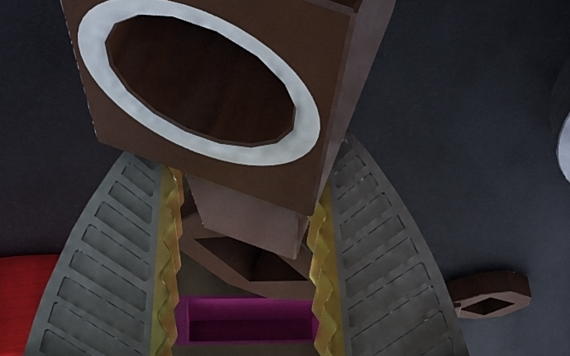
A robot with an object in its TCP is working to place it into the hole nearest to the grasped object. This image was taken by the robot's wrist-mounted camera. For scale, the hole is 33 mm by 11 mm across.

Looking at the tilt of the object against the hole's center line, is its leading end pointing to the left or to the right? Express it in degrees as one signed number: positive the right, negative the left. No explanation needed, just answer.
0.4
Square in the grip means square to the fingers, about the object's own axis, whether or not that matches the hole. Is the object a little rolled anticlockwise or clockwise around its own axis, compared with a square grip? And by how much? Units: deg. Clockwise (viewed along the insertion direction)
22.2° clockwise
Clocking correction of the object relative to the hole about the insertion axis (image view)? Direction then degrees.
CCW 22.3 deg
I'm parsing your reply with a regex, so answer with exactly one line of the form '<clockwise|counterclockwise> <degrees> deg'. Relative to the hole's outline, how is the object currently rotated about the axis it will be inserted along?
clockwise 22.3 deg
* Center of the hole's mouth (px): (253, 319)
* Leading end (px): (256, 271)
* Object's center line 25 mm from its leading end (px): (261, 222)
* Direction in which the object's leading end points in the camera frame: [-0.06, 0.39, 0.92]
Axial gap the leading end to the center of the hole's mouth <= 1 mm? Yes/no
No
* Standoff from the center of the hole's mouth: 31.9 mm
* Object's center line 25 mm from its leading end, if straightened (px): (262, 222)
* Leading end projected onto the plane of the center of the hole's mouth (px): (251, 318)
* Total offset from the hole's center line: 0.5 mm
